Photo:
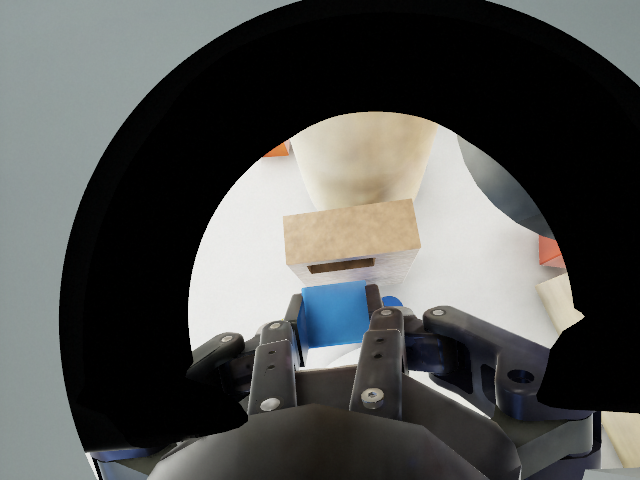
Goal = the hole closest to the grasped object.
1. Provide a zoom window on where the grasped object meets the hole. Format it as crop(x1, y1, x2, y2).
crop(230, 210, 390, 370)
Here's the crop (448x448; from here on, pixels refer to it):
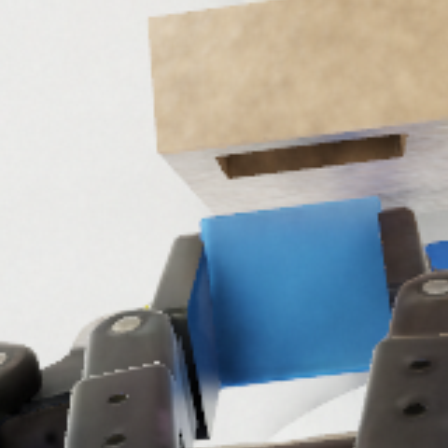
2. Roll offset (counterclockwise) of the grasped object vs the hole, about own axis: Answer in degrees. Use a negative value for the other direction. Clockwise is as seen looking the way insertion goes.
-5
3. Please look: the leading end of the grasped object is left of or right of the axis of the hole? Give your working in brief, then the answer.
Leading end at (288, 212), hole at (312, 157)
Gap along the axis ≈ 11.9 mm
Pushed straight in, it lands at (281, 150)
Its miss has a component of 30.3 px left
Scale that way ≈ 5.17 px/mm
Offset = 30.3 / 5.17 = 5.9 mm
Final answer: left
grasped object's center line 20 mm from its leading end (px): (301, 321)
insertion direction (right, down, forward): [-0.10, -0.95, 0.31]
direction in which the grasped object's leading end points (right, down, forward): [-0.11, -0.95, 0.29]
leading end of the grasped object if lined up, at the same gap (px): (319, 216)
